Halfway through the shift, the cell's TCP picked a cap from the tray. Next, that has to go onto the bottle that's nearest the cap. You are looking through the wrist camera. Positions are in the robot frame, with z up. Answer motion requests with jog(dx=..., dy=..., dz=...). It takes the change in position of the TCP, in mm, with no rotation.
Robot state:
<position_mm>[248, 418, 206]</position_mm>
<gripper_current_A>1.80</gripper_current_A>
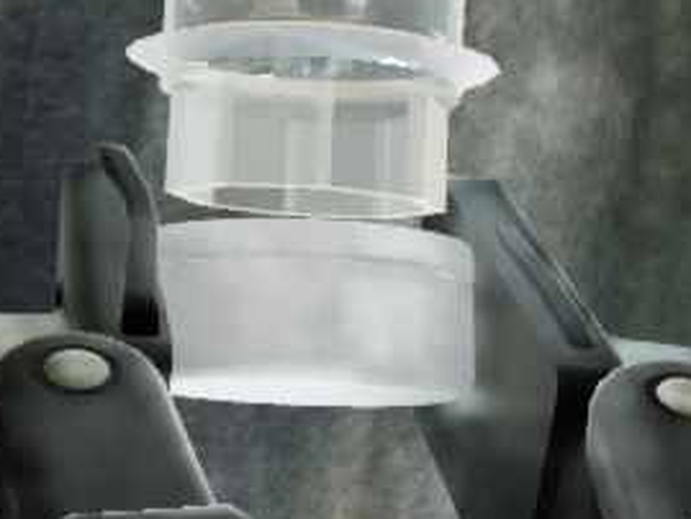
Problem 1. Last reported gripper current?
1.80 A
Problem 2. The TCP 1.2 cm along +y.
jog(dx=0, dy=12, dz=0)
